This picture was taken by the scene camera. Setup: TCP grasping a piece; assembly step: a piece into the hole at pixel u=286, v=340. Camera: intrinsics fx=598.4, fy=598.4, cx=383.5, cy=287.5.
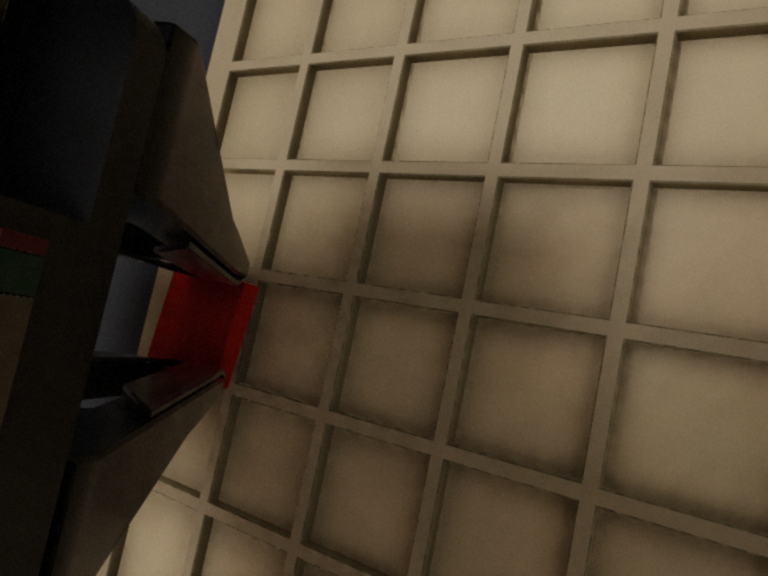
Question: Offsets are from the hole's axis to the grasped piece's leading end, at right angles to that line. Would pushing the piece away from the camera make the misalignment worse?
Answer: Yes

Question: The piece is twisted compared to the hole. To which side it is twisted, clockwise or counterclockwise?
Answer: Clockwise

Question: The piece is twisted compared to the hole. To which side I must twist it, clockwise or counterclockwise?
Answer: Counterclockwise

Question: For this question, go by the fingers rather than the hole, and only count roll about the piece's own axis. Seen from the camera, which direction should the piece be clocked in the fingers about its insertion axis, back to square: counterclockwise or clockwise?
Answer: counterclockwise
